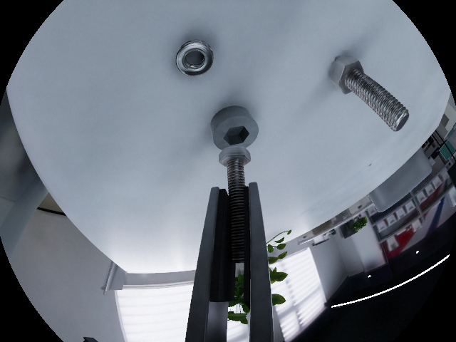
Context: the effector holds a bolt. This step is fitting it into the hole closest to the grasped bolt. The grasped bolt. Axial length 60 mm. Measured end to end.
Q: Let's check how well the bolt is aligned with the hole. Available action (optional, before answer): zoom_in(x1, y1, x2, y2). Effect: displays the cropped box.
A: zoom_in(140, 90, 340, 290)
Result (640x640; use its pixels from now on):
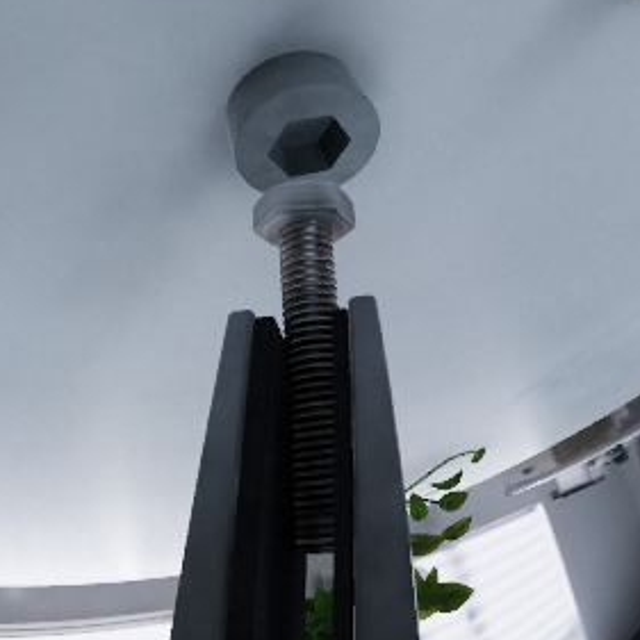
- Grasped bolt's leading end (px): [302, 202]
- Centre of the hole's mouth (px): [309, 147]
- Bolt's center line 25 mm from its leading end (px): [312, 335]
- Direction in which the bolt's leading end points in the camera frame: [-0.05, -0.92, 0.39]
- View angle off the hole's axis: 44.9°
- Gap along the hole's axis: 22.4 mm
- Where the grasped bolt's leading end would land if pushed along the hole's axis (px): [275, 126]
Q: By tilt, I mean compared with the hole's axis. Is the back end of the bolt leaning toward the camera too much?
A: No
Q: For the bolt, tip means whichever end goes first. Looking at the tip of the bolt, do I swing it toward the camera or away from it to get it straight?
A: Away
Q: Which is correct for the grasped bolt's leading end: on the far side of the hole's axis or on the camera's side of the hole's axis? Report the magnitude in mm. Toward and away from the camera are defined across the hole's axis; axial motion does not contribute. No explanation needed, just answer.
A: 9.5 mm to the camera's side
